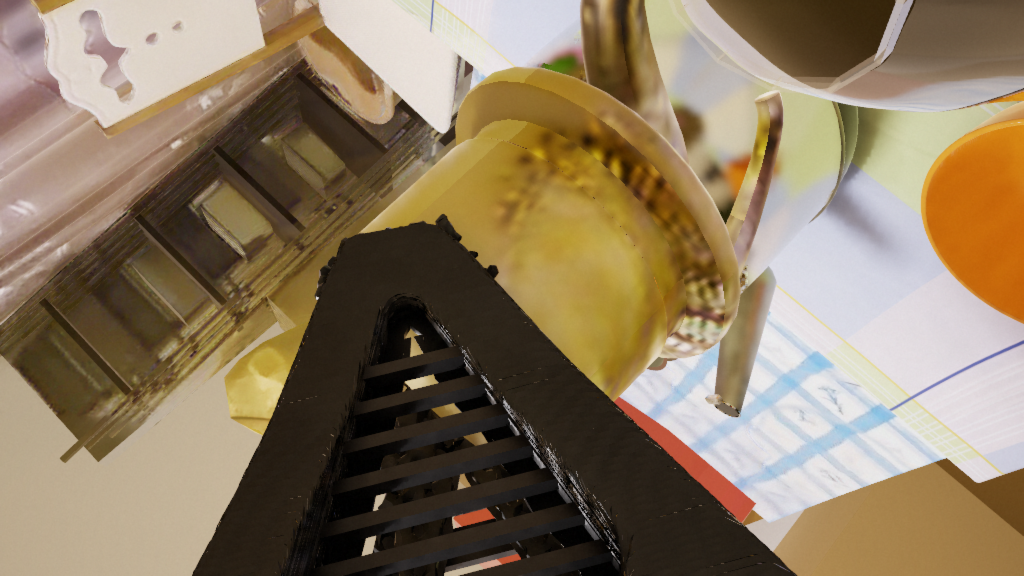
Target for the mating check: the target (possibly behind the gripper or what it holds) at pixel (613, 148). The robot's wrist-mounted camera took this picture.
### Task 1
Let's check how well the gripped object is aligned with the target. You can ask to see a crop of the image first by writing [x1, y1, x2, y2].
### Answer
[340, 0, 830, 490]
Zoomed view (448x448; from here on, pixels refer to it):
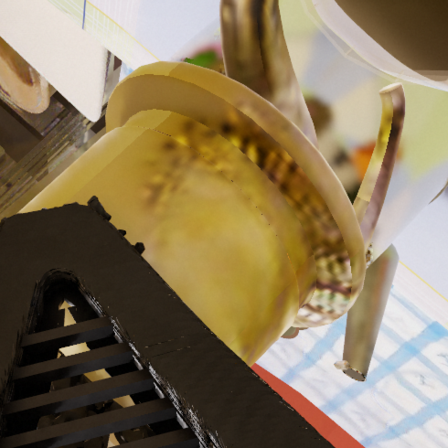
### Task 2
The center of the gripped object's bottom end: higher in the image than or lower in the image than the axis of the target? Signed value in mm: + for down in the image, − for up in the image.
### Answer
+6.8
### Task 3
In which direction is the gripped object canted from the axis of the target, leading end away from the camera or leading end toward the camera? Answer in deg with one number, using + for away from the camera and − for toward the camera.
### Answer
+1.1
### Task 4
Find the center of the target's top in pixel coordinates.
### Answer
(249,135)
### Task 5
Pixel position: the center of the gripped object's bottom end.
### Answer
(237,192)
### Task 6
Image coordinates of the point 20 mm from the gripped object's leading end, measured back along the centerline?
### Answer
(171,255)
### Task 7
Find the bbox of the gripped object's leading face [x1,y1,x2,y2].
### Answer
[125, 57, 370, 308]
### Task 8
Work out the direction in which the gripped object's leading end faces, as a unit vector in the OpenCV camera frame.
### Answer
[0.67, -0.64, 0.37]
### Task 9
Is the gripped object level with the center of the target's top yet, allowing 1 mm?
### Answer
no
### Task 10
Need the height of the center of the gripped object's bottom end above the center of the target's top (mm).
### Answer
11.2 mm
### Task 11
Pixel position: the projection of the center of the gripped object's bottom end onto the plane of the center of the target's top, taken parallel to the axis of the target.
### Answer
(271,159)
